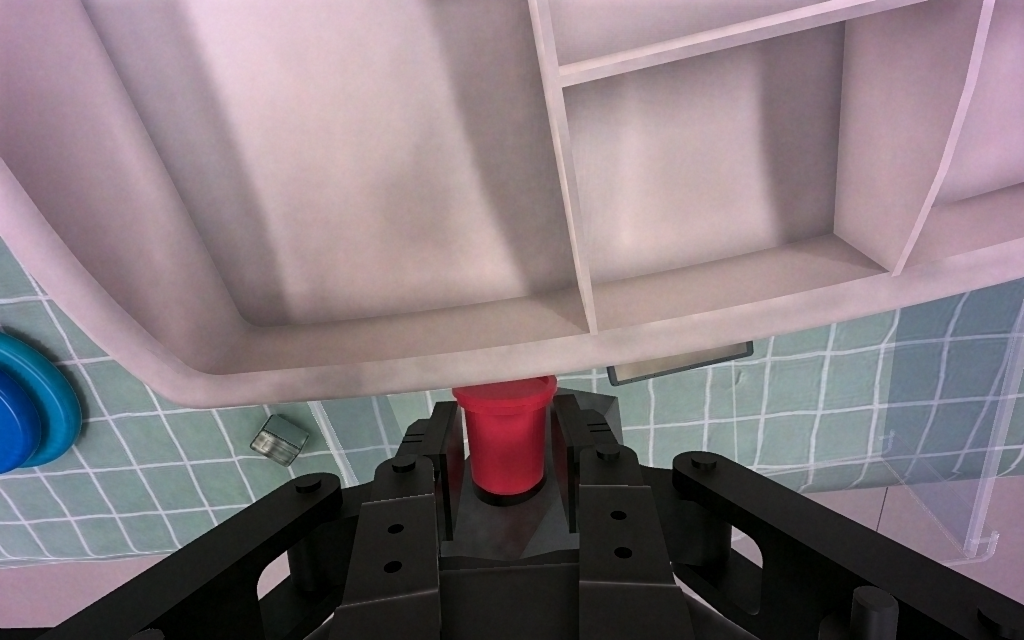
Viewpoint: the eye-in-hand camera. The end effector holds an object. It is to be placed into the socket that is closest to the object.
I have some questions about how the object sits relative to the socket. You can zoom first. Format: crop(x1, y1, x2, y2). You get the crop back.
crop(360, 330, 650, 620)
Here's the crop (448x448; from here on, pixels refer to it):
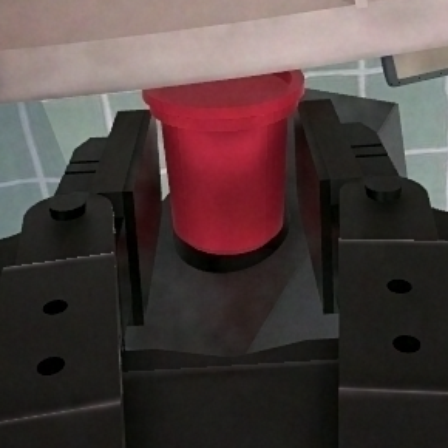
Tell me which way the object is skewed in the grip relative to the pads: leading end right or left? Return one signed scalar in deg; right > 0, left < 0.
-1
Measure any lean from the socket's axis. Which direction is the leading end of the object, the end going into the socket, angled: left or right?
left
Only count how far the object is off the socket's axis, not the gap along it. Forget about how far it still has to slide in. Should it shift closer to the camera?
No
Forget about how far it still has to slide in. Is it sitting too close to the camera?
Yes
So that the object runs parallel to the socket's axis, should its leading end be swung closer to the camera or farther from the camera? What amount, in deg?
Farther, 13 degrees
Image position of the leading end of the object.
(228, 231)
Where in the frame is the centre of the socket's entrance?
(231, 226)
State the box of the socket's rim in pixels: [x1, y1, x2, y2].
[173, 185, 290, 272]
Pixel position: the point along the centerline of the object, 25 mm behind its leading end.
(223, 106)
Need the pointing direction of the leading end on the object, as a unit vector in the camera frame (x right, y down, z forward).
[0.03, 0.98, 0.21]
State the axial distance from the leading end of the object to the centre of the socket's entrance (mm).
5.2 mm
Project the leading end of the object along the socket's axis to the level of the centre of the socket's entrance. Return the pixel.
(233, 251)
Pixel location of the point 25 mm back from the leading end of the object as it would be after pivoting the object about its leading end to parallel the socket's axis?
(201, 126)
